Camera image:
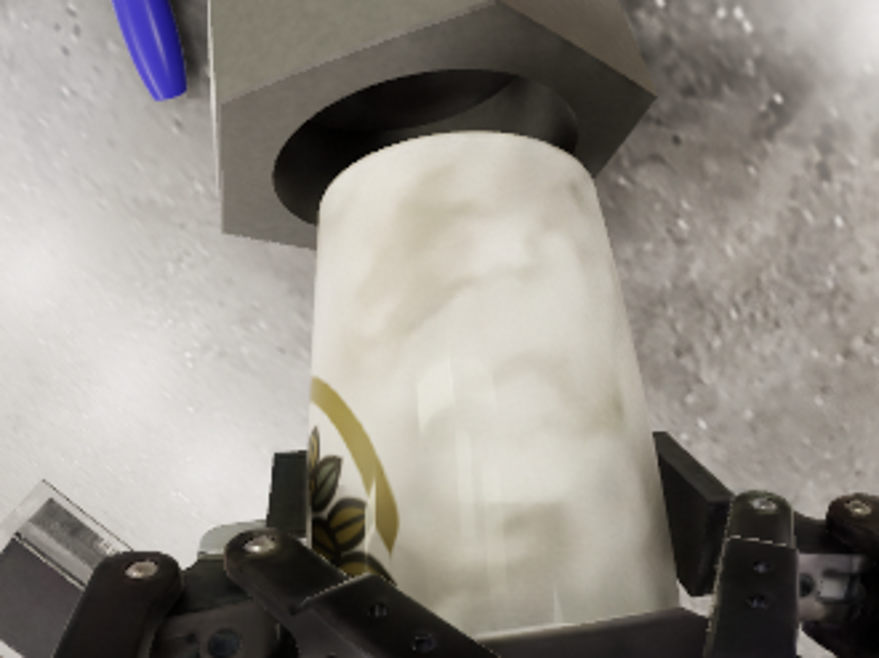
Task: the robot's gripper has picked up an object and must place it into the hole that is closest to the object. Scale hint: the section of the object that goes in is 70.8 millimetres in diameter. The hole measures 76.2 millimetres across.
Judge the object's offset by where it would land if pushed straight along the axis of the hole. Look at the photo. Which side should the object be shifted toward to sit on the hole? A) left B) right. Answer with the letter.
A

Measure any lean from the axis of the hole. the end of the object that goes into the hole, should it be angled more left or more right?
left
